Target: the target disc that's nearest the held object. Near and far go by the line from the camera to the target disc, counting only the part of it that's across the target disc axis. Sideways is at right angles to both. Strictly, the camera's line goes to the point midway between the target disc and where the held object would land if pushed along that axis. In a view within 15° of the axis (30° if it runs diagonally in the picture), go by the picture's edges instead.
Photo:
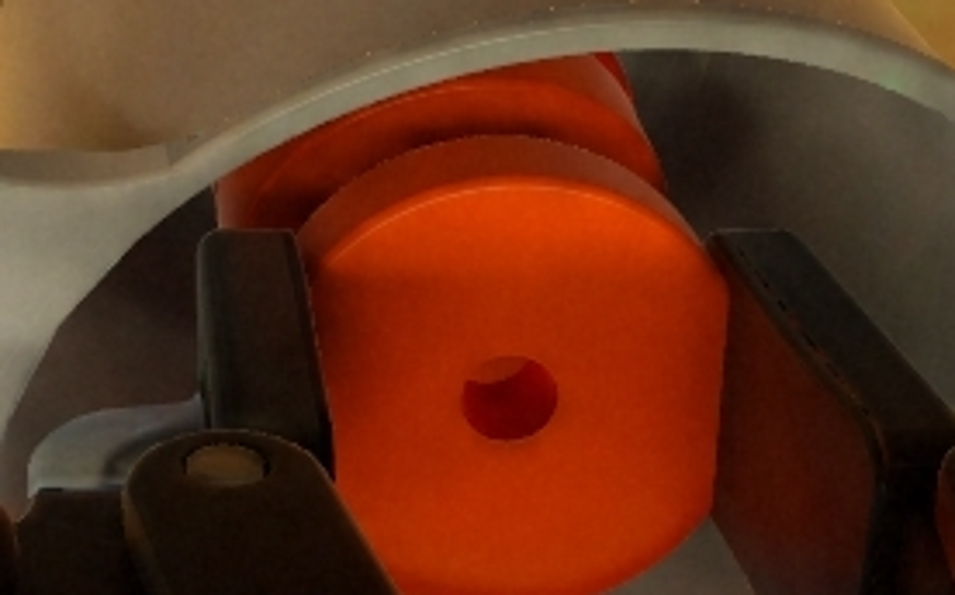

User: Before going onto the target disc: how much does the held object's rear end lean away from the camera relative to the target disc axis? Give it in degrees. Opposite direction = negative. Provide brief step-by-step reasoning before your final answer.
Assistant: Leading end at (485, 348)
10 mm back along its center line: (507, 407)
If it were straight, that would be at (517, 441)
The difference has a component of 29.6 px toward the camera
At about 8.64 px/mm, that's 29.6 / 8.64 = 3.4 mm
Its rear end leans asin(3.4 / 10) = 20° that way, so its leading end points away from the camera
So: -20
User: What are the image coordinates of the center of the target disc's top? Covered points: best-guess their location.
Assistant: (452, 258)
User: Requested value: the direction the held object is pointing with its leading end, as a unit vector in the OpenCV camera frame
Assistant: [0.04, -0.32, 0.95]
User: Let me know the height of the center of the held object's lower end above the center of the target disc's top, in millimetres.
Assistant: 10.8 mm
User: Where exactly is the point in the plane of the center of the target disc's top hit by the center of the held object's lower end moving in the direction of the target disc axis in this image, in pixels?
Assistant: (453, 257)
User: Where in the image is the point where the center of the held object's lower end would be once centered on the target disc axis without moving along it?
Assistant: (483, 349)
